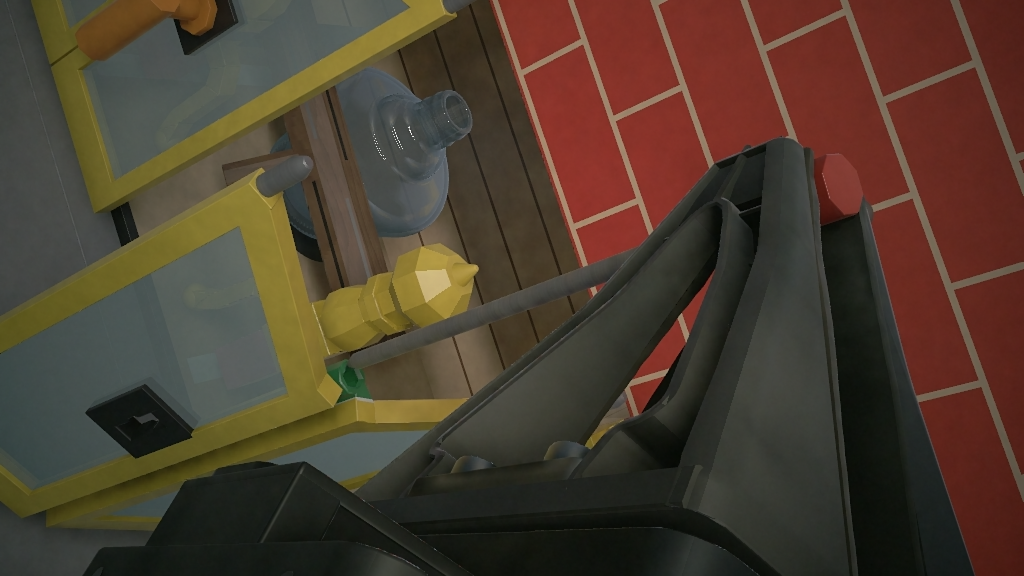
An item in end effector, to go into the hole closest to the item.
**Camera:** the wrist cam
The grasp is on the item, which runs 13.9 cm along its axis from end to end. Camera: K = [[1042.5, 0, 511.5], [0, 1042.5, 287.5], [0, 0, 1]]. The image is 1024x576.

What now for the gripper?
Swing the item's back end 16 degrees away from the camera, pivoting on its leading end. Move the item 3.2 mm down in the image and 1.6 mm away from the camera. Then push it straight in.
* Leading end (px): x=349, y=363
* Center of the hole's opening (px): x=352, y=377
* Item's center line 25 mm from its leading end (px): x=405, y=343
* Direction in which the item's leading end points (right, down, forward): [-0.62, 0.24, 0.75]
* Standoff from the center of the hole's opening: 1.9 mm
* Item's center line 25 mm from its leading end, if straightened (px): x=426, y=334
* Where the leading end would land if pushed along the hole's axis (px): x=344, y=366
